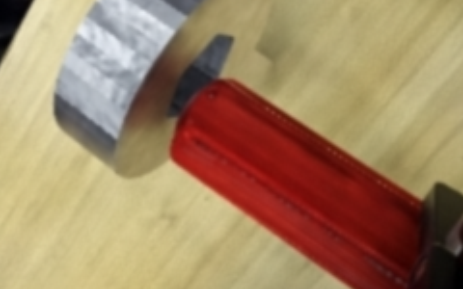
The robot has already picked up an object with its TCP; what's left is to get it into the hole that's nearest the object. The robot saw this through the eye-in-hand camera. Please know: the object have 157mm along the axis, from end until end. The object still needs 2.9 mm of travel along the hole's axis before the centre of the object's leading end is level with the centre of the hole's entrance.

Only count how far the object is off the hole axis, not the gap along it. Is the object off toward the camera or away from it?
toward
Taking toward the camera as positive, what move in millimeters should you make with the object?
-2.9 mm
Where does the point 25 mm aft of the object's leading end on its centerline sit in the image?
(264, 160)
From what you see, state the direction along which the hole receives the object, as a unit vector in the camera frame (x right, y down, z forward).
[-0.78, -0.54, 0.31]
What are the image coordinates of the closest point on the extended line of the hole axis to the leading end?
(209, 82)
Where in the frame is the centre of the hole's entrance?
(201, 76)
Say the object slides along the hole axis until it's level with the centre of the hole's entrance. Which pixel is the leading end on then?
(179, 102)
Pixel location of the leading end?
(187, 108)
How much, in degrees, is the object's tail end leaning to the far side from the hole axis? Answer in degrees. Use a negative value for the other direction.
2
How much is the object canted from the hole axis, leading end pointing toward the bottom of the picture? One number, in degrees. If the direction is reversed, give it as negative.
2
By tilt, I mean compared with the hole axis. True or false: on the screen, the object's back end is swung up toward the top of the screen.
True
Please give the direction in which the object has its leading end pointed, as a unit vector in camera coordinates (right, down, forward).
[-0.81, -0.52, 0.28]
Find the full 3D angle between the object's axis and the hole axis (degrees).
2
